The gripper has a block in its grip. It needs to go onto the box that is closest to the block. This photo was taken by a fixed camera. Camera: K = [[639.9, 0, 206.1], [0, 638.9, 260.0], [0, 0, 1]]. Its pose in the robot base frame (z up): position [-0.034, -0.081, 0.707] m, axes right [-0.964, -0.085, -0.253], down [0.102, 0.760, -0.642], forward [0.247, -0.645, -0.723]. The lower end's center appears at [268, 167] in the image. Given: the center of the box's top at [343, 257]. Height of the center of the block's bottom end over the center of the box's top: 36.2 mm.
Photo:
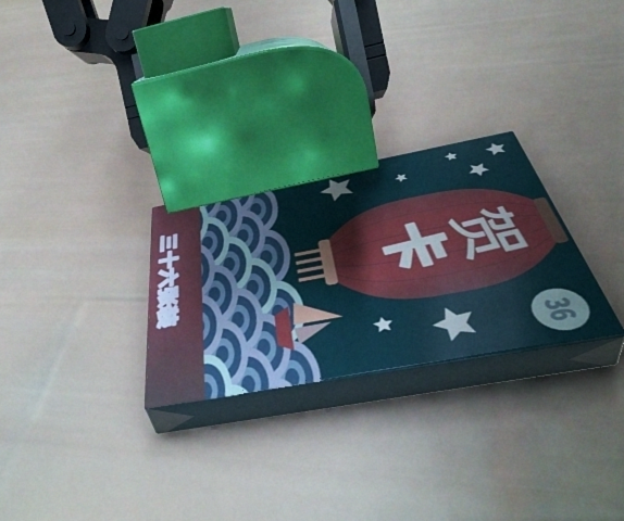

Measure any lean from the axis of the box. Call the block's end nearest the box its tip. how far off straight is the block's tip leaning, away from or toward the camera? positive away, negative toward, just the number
-27°
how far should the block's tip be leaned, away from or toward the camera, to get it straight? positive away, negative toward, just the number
+27°
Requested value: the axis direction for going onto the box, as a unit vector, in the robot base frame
[0.00, 0.00, -1.00]
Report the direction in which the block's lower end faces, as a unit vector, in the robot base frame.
[-0.05, 0.45, -0.89]
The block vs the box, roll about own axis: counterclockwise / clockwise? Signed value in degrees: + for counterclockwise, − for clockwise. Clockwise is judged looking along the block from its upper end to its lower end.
1
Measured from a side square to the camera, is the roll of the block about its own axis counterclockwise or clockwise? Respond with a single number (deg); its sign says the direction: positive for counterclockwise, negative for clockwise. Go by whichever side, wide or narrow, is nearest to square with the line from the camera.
-2
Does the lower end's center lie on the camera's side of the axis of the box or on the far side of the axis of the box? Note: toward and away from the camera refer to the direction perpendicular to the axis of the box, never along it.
far side
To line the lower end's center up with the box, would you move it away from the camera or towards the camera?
towards
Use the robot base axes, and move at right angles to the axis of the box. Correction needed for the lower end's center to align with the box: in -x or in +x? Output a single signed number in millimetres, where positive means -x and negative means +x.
20.5
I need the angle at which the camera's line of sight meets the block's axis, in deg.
77
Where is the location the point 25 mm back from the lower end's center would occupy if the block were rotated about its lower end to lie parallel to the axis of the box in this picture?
[253, 106]
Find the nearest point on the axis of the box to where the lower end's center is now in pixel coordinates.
[332, 183]
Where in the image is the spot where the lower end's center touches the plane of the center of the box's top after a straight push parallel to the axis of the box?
[286, 239]
